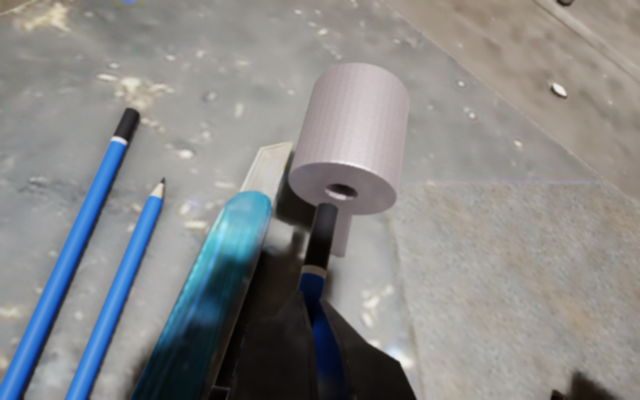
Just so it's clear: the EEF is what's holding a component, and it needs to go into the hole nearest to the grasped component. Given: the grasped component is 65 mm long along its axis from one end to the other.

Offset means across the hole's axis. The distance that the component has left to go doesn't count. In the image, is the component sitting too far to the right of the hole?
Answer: No
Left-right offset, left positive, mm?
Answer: 3 mm
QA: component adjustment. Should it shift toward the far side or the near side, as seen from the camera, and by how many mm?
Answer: Near side, 7 mm
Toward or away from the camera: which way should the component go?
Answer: Toward the camera
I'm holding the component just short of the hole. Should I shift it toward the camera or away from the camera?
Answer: I should shift it toward the camera.
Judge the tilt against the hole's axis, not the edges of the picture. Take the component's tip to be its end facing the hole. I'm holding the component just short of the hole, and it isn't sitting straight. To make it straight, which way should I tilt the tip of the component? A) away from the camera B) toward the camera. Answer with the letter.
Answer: B
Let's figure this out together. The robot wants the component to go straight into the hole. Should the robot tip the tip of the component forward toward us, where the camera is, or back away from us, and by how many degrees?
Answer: Forward toward us, 8 degrees.
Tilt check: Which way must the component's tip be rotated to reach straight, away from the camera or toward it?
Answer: The tip must be rotated 8° toward the camera.
